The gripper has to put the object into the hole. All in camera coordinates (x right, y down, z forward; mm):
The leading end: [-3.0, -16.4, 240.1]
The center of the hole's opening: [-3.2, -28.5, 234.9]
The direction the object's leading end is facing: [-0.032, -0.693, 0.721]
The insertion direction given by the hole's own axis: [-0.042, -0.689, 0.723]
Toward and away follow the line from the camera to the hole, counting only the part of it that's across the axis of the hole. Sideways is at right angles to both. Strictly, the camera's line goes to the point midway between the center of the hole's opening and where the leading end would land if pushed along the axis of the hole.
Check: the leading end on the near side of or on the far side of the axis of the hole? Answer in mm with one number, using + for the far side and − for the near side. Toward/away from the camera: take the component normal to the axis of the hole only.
12.4
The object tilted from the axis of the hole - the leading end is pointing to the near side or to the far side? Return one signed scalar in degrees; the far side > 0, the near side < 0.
0
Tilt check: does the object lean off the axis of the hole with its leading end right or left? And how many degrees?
1° right
